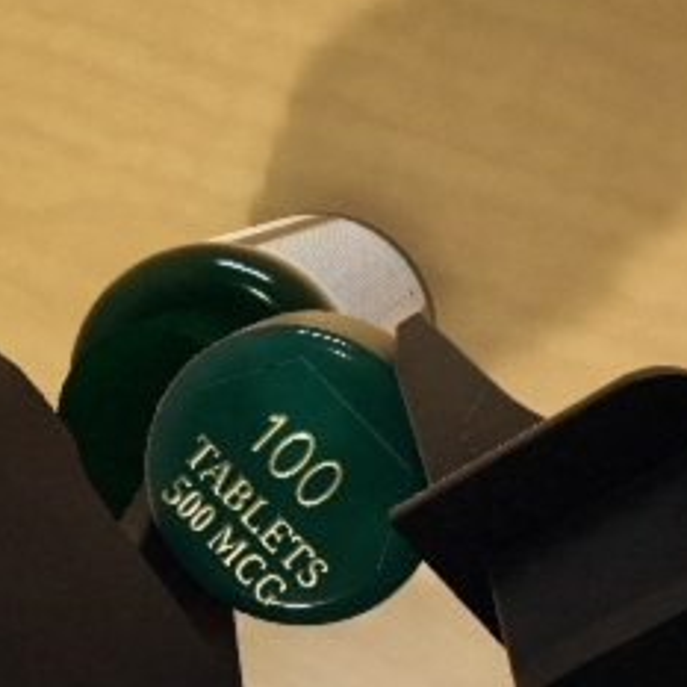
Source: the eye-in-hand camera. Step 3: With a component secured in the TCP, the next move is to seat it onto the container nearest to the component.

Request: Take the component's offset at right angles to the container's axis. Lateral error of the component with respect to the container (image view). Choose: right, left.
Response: Right

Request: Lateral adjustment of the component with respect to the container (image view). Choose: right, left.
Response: Left
